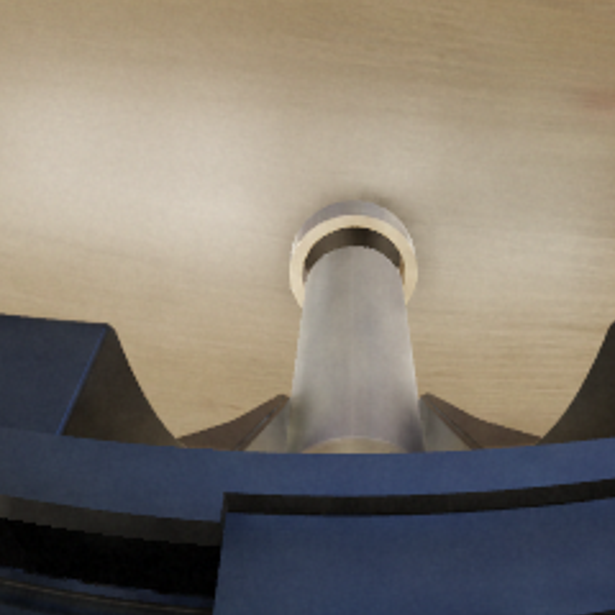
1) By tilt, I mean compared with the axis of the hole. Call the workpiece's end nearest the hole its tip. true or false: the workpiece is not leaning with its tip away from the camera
true
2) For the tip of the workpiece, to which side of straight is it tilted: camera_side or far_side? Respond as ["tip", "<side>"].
["tip", "camera_side"]
